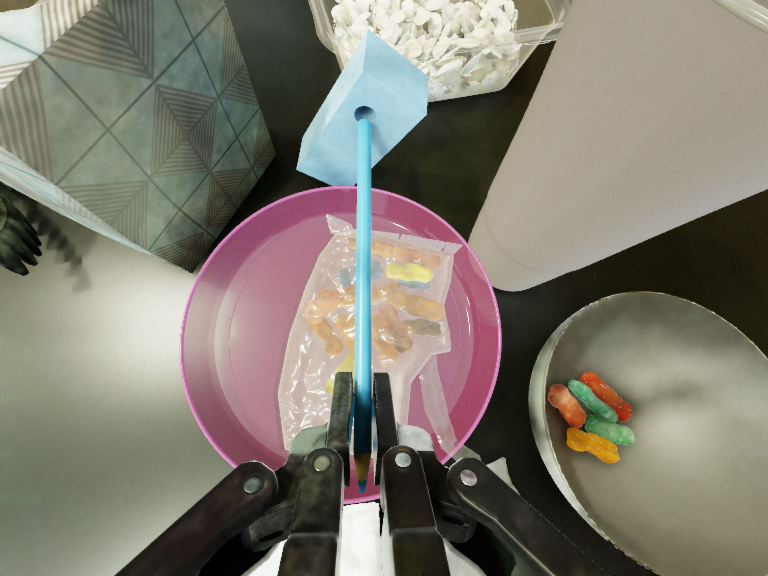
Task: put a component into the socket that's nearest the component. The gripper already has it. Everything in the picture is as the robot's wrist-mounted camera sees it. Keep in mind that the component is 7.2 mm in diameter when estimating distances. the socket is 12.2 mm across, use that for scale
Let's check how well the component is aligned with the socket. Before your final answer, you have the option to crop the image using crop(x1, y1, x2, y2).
crop(310, 80, 410, 180)
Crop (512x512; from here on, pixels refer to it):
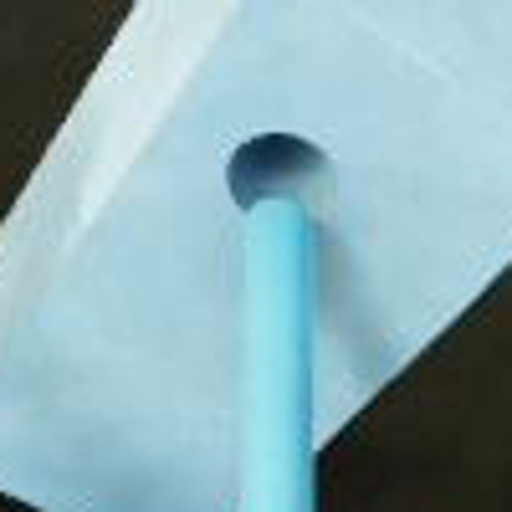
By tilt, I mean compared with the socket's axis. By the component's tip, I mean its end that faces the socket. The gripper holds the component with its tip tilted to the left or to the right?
The tip is tilted to the left.
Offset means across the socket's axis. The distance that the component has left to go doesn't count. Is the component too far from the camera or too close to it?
Too far from the camera, by 2.2 mm.
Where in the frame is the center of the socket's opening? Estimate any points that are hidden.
[283, 182]
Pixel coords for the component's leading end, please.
[279, 220]
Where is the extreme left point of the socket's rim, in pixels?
[226, 171]
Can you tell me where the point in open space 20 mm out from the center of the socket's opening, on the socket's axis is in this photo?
[265, 332]
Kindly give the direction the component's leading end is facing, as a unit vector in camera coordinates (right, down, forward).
[-0.01, -0.95, 0.31]
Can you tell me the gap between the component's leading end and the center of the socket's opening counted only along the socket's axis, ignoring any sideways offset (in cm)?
0.29 cm
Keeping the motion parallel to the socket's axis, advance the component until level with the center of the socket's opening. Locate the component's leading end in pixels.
[282, 198]
